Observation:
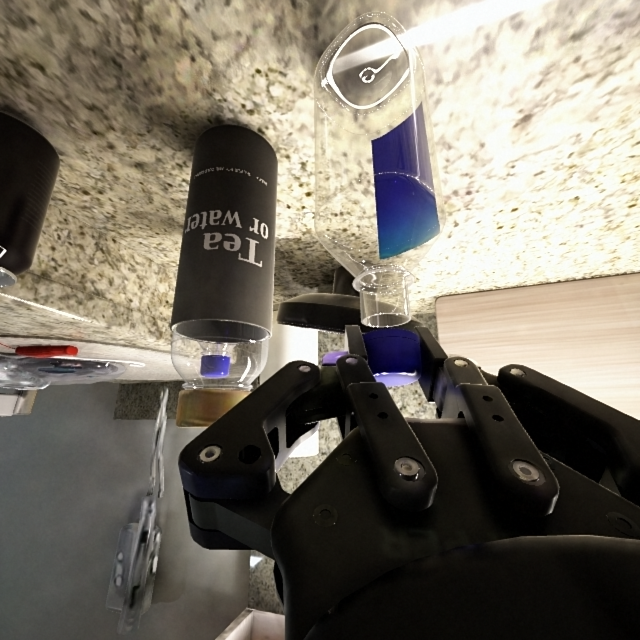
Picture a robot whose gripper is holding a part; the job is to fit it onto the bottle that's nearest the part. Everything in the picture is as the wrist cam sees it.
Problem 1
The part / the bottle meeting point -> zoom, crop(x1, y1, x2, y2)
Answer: crop(340, 300, 450, 410)
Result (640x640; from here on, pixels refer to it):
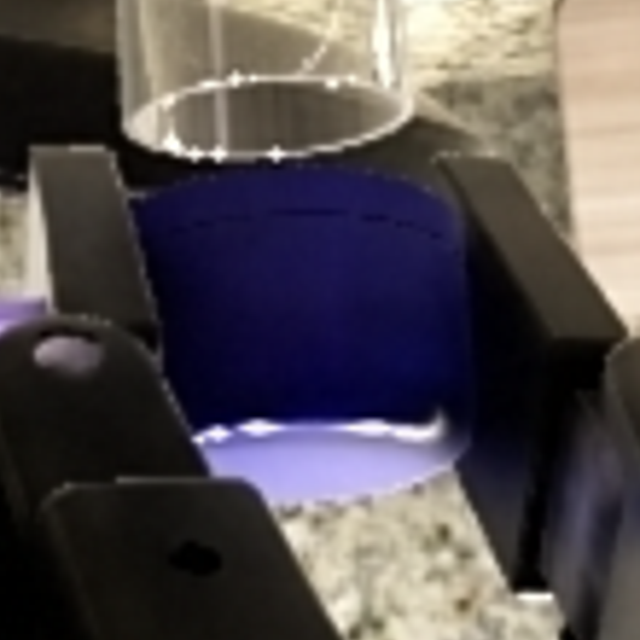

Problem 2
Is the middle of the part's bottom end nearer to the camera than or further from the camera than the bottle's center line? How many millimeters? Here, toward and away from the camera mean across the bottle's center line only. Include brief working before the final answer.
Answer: Leading end at (278, 237), bottle at (266, 118)
Gap along the axis ≈ 11.1 mm
Pushed straight on, it lands at (269, 112)
Its miss has a component of 5.5 px nearer to the camera
Scale that way ≈ 3.32 px/mm
Offset = 5.5 / 3.32 = 1.7 mm
Answer: Nearer, 1.7 mm

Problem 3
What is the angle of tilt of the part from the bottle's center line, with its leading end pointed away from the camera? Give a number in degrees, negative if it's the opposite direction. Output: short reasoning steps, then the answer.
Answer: If it were straight, the part would be seen about 77° from end-on
It's seen about 68° from end-on
Its back end leans 77 - 68 = 9° nearer to the camera, so its leading end points further from the camera
Answer: 9

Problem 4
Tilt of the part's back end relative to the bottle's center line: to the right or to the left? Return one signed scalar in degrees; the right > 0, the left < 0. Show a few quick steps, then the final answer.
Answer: Leading end at (278, 237)
10 mm back along its center line: (286, 348)
If it were straight, that would be at (286, 353)
The difference has a component of 0.0 px to the right
At about 12.24 px/mm, that's 0.0 / 12.24 = 0.0 mm
Its back end leans asin(0.0 / 10) = 0° that way
Answer: 0
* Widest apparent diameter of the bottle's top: 295 px
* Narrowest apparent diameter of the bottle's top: 84 px
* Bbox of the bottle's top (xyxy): [122, 72, 416, 158]
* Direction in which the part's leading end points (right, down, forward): [0.02, -0.90, 0.44]
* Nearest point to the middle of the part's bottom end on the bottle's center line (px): (275, 241)
